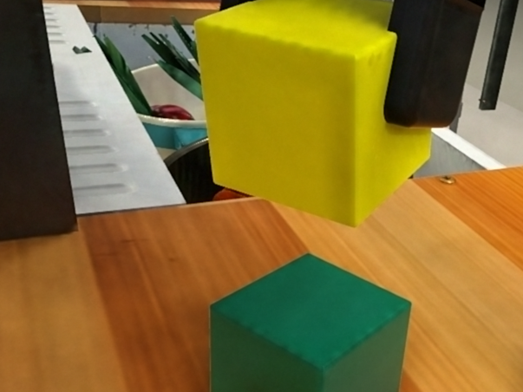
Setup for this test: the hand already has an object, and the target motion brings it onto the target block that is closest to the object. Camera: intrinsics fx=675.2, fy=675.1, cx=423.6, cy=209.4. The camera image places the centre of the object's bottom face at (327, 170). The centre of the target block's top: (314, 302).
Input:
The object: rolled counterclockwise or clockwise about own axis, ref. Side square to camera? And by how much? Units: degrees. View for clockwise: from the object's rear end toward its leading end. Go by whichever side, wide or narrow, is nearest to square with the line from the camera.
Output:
33° clockwise
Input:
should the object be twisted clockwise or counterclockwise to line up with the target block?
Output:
clockwise
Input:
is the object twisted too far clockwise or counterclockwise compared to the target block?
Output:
counterclockwise
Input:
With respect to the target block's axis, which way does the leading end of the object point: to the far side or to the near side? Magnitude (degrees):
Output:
5° to the far side
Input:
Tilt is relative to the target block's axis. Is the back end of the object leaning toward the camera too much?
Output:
Yes
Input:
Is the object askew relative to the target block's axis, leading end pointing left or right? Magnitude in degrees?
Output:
5° right
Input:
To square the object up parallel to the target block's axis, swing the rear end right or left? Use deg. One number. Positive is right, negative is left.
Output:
+5
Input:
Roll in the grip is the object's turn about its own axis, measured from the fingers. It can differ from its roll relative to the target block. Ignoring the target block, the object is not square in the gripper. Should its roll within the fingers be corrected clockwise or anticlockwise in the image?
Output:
Clockwise
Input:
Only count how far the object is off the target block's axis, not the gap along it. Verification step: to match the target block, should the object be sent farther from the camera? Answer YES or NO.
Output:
NO
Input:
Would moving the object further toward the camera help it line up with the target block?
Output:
Yes
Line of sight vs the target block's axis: 55°
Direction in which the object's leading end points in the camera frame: [-0.06, 0.85, 0.53]
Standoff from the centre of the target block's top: 28 mm
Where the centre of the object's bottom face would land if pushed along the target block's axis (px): (317, 297)
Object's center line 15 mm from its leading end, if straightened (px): (332, 93)
